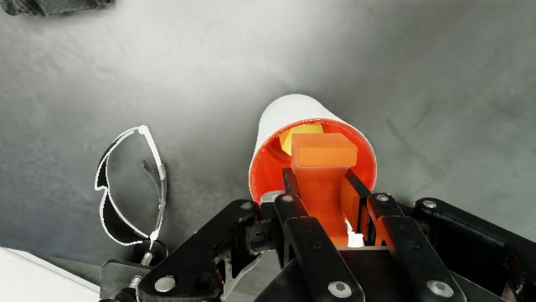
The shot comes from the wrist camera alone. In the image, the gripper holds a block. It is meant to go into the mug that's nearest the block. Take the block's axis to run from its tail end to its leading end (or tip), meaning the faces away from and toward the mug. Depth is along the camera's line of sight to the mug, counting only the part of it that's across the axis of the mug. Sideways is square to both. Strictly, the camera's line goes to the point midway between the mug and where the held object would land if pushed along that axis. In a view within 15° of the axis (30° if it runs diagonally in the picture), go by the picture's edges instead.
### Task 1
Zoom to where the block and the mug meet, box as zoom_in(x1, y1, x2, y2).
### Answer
zoom_in(150, 0, 440, 290)
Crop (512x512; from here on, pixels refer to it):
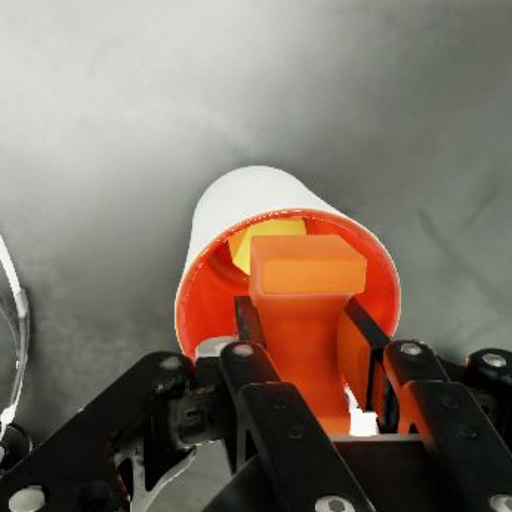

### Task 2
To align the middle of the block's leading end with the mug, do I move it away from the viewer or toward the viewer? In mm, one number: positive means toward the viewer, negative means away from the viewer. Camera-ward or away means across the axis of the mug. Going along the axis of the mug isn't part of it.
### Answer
-12

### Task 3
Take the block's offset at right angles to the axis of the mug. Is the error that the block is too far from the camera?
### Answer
No

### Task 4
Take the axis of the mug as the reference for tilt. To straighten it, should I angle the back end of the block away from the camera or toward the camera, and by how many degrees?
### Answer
Away from the camera, 6 degrees
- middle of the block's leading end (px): [290, 318]
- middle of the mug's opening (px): [288, 317]
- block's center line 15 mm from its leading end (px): [298, 337]
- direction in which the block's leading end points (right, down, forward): [-0.03, -0.29, 0.96]
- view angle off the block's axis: 25 degrees
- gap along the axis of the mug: 20 mm
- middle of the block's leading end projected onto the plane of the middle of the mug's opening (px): [280, 293]
